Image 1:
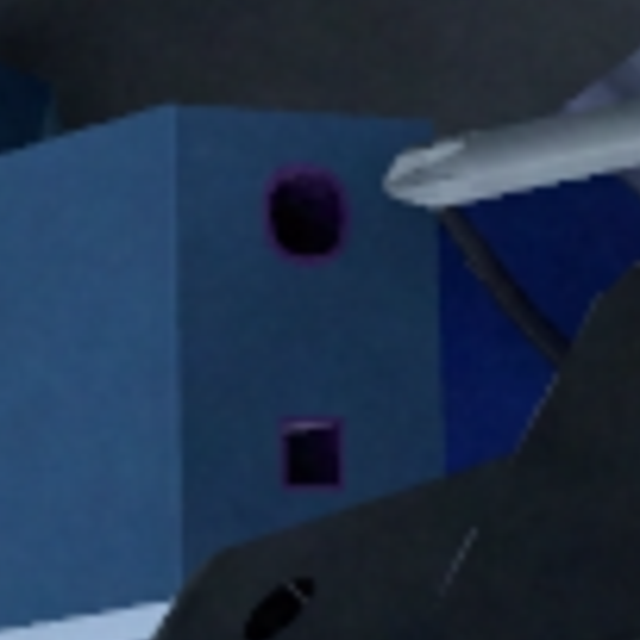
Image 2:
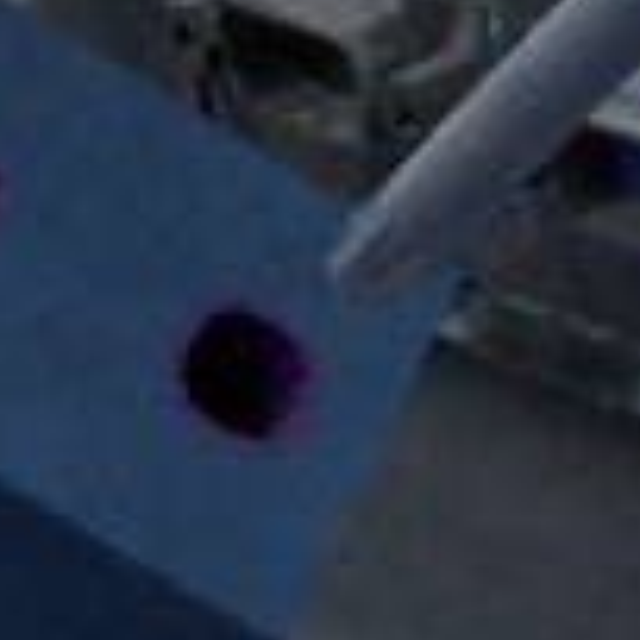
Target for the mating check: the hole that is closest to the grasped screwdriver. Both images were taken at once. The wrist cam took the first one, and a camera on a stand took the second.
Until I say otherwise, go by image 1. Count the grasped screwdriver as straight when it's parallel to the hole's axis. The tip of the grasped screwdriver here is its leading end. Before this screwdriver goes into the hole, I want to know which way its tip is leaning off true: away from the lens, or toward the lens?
Away from the lens
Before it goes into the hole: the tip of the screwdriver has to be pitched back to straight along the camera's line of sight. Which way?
Toward the lens
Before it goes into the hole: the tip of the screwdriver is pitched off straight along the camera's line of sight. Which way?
Away from the lens
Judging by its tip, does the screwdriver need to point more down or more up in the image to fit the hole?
down
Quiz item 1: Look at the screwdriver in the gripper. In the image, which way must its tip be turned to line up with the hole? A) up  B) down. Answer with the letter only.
B
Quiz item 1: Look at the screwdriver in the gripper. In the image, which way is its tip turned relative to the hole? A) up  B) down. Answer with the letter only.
A
